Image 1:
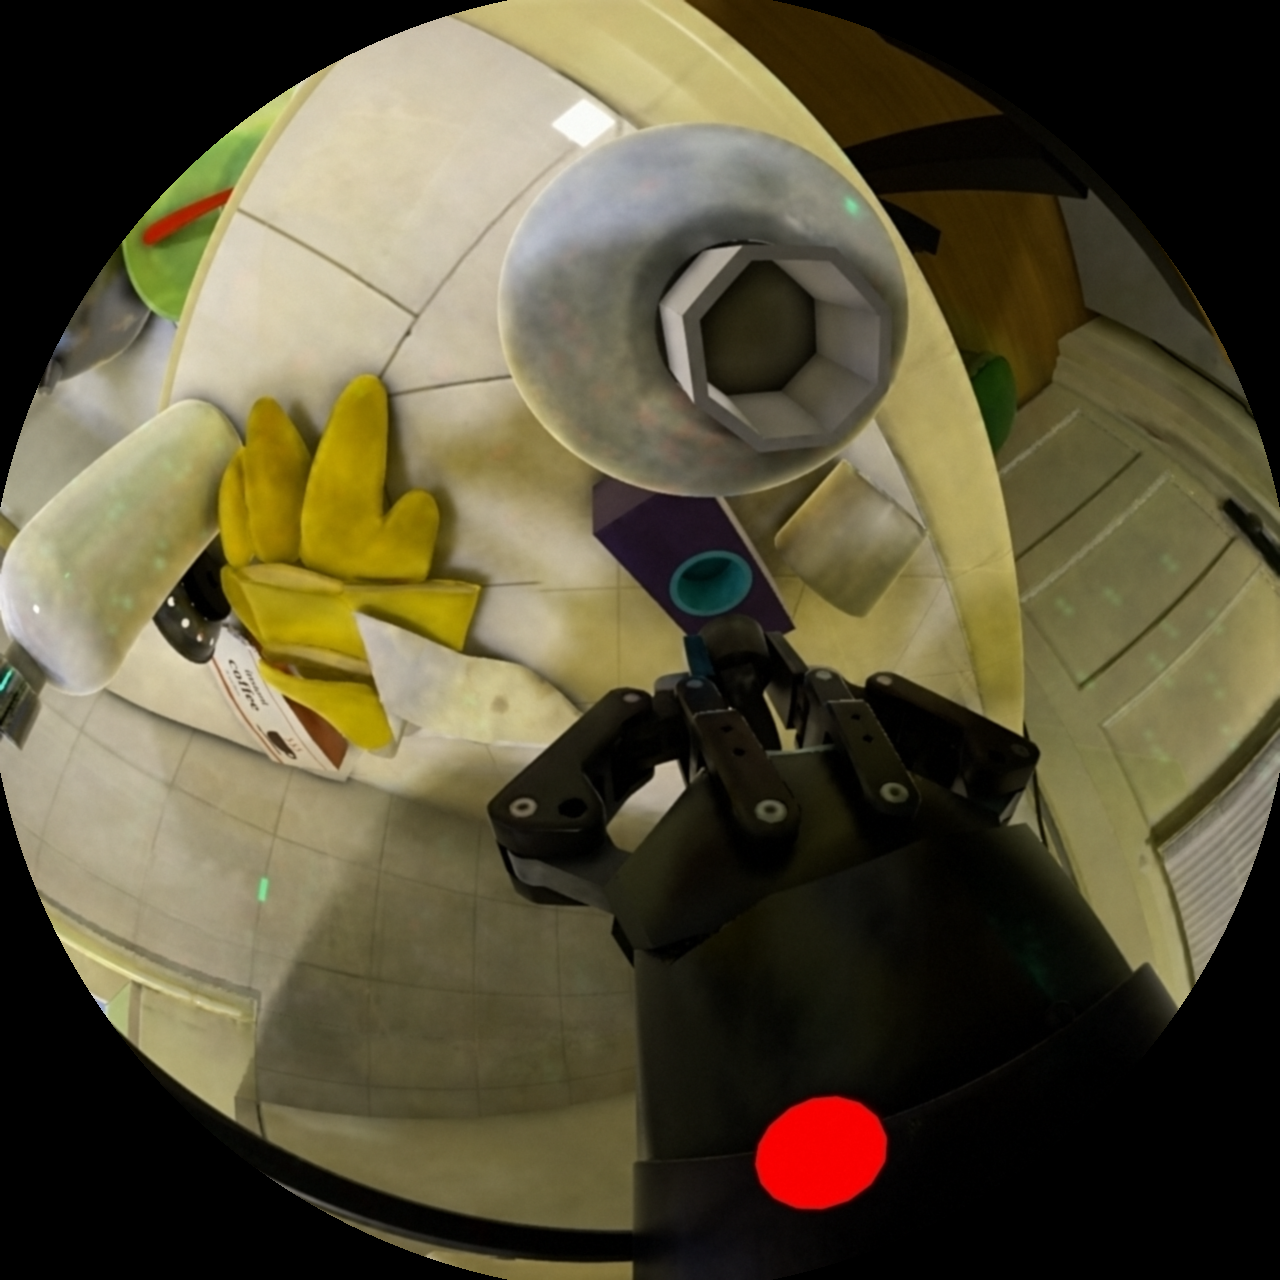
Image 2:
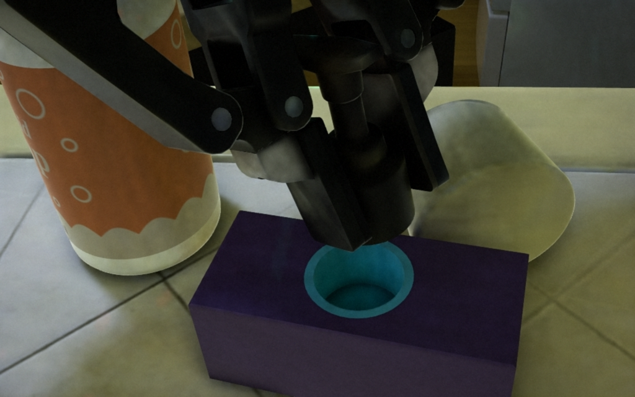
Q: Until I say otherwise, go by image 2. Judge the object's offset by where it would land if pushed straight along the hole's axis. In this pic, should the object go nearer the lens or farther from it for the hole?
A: Farther
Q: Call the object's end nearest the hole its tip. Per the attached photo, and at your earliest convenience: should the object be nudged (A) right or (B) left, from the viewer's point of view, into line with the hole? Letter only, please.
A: B
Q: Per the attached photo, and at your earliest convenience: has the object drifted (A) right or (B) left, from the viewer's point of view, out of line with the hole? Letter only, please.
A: A
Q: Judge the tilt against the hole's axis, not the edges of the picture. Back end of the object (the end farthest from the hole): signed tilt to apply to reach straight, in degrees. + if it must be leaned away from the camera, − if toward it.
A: -3°
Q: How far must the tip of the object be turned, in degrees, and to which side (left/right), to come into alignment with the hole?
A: 6 degrees, left
